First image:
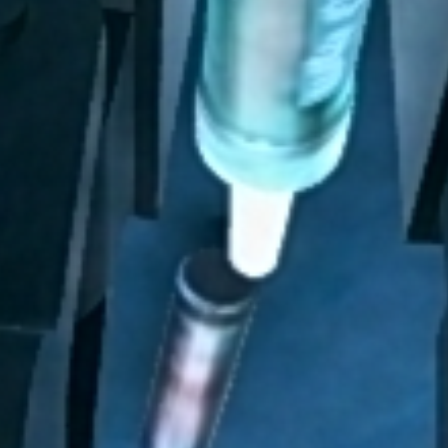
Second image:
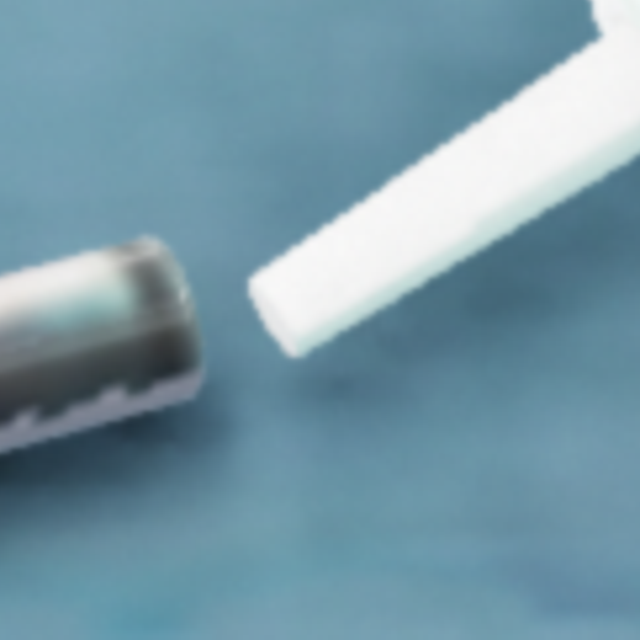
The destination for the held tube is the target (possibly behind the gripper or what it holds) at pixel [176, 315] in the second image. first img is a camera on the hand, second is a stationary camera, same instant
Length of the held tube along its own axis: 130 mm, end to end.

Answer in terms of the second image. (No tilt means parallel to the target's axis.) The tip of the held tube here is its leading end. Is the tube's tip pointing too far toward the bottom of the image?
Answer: Yes
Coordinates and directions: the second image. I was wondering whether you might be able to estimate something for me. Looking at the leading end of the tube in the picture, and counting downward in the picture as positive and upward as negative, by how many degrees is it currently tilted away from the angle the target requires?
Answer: +17°
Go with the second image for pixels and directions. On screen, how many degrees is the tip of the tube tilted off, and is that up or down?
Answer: 17°, down
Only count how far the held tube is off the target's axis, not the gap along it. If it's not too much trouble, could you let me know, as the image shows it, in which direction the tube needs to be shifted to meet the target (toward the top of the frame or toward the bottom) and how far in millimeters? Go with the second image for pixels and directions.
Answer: Toward the top of the frame, 1.9 mm
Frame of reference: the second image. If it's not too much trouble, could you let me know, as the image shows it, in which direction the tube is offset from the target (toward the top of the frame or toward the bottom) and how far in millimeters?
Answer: Toward the bottom of the frame, 1.9 mm
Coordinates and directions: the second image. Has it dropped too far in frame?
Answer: Yes
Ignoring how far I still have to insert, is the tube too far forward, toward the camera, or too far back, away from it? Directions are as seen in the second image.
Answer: It's too far forward.
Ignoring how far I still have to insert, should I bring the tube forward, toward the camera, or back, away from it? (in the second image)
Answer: I should bring it back.
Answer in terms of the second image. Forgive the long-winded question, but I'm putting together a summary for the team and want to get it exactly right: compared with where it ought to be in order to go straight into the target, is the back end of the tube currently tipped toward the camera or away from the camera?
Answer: Toward
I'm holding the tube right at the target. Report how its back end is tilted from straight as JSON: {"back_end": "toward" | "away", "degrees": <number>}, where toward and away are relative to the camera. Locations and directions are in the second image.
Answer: {"back_end": "toward", "degrees": 5}
